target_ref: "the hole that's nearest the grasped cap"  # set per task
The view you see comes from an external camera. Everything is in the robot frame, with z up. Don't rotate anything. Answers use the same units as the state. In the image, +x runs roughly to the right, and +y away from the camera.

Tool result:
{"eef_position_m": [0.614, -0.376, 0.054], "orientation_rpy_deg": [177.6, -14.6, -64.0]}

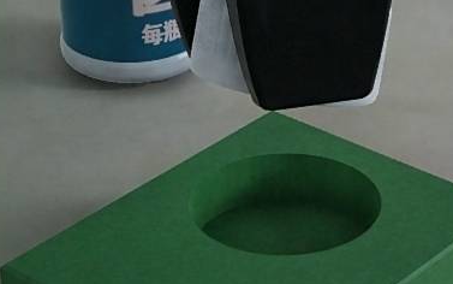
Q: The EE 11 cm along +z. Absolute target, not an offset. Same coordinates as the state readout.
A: [0.614, -0.376, 0.164]
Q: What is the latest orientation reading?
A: [177.6, -14.6, -64.0]
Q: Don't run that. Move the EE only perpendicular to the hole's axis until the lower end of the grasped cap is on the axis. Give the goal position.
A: [0.614, -0.376, 0.054]
